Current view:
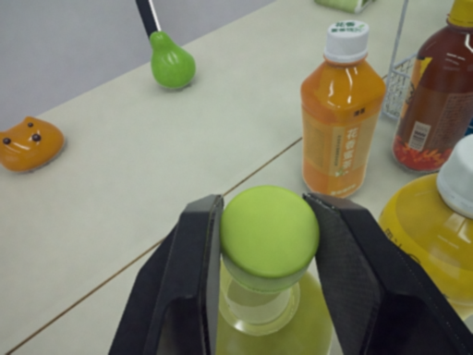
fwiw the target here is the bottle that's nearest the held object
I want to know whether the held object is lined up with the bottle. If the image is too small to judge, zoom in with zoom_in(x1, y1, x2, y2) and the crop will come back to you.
zoom_in(160, 165, 350, 355)
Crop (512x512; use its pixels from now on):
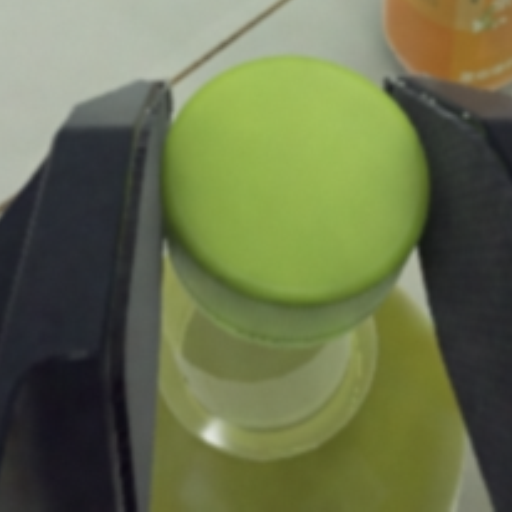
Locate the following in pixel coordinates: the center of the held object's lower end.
x=283, y=225
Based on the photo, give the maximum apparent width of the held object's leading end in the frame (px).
239 px
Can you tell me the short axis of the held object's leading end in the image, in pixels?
225 px
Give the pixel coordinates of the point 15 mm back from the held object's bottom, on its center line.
x=292, y=177
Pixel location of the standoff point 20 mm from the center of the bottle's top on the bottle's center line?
x=227, y=201
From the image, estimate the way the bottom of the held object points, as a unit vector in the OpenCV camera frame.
[0.02, 0.55, 0.84]
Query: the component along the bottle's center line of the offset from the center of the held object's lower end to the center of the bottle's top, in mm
5.6 mm
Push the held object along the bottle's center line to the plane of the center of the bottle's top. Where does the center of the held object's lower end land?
x=287, y=247
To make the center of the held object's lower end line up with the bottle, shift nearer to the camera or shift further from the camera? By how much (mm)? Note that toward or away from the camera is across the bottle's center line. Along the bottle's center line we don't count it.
Nearer, 3.9 mm
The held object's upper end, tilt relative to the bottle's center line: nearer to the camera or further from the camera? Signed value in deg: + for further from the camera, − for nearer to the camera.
-11
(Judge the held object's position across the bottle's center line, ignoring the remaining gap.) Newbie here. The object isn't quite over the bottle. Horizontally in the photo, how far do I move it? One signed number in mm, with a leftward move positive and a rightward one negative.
+5.7 mm
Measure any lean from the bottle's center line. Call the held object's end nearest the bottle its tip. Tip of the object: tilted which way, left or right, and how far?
7° to the left
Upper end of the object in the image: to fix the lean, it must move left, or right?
left
